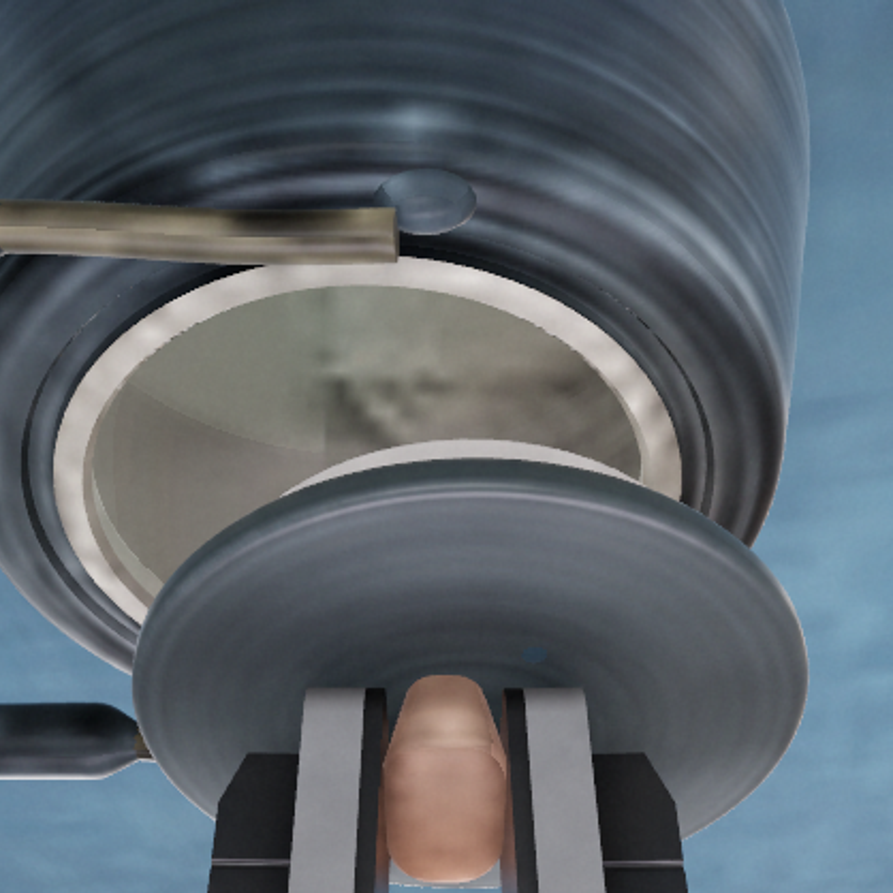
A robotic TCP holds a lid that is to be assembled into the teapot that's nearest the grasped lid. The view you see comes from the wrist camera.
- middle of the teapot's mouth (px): [367, 514]
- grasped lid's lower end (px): [463, 619]
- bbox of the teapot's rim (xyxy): [87, 287, 647, 678]
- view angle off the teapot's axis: 46.9°
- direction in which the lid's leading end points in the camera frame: [0.03, -0.79, 0.61]
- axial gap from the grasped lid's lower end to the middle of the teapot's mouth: 6.7 mm
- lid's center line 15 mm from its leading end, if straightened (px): [468, 747]
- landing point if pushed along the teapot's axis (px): [461, 567]

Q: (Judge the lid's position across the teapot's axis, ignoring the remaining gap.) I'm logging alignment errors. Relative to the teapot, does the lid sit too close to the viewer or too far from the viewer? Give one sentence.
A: It sits too far from the viewer.

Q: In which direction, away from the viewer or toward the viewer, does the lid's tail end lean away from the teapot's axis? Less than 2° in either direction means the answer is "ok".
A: ok

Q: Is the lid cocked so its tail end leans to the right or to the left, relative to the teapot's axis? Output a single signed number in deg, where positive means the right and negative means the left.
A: -0.8
